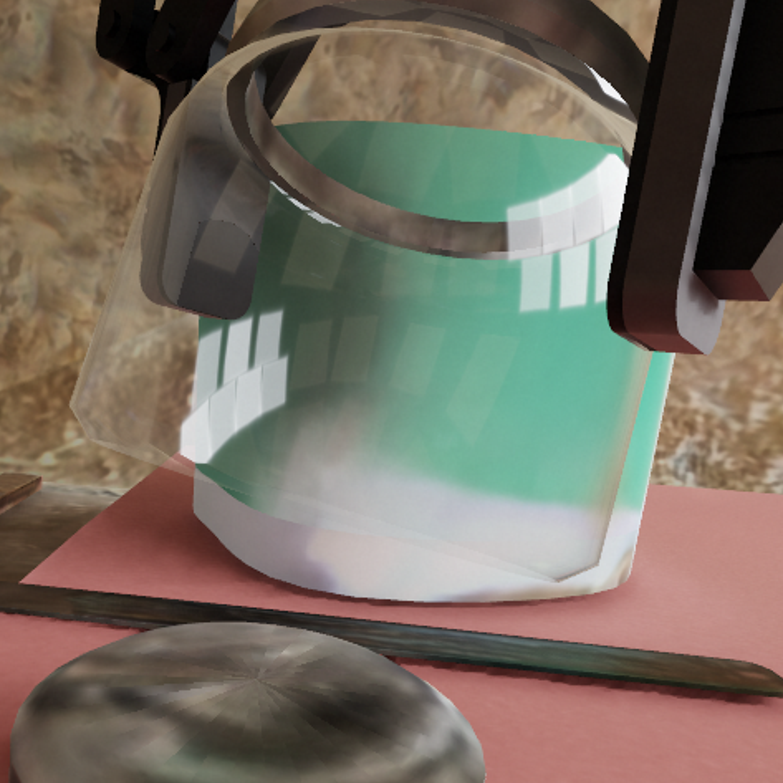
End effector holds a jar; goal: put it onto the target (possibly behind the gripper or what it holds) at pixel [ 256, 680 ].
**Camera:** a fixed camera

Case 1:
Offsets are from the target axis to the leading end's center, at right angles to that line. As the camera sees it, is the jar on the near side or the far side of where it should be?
the near side

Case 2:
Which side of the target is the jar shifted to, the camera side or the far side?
The camera side, 1.2 mm.

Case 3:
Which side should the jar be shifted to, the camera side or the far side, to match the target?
The far side, 1.2 mm.

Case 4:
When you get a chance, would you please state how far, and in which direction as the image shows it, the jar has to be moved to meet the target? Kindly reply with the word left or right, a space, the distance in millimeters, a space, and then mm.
left 6.8 mm

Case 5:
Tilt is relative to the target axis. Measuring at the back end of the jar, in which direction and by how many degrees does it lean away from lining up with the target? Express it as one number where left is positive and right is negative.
-11°

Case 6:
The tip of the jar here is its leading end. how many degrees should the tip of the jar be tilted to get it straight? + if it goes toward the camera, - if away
-14°

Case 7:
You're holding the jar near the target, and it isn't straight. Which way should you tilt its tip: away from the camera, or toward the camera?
away

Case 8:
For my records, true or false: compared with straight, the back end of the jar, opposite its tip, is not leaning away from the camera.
False
